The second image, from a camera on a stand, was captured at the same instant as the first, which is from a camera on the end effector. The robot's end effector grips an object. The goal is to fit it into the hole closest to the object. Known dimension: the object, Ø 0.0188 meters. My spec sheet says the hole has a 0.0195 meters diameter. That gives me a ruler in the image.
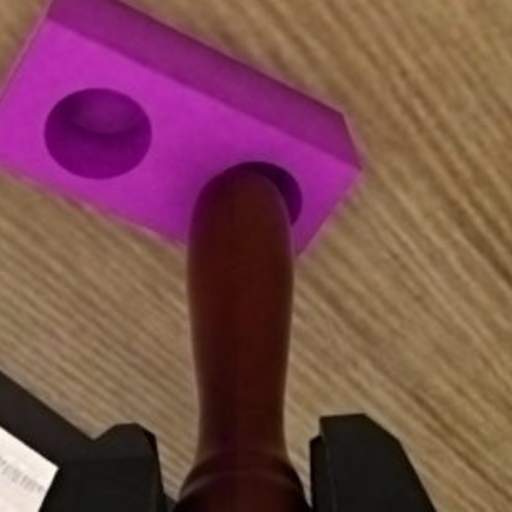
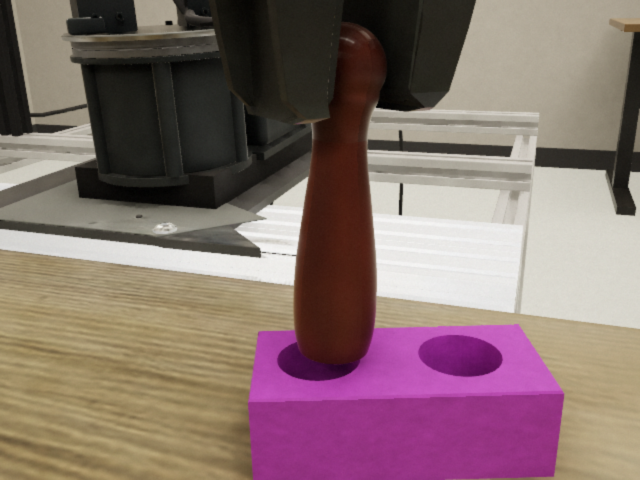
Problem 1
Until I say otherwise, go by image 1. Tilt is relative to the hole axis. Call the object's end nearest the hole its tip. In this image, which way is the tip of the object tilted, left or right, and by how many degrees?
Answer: Right, 3 degrees

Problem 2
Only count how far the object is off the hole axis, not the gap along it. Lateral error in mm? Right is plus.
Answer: -2.6 mm

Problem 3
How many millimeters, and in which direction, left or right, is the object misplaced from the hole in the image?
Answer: 2.6 mm, left

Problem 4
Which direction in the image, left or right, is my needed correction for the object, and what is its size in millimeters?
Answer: Right, 2.6 mm

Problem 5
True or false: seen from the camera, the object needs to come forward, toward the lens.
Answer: False

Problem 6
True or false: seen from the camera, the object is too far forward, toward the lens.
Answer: True
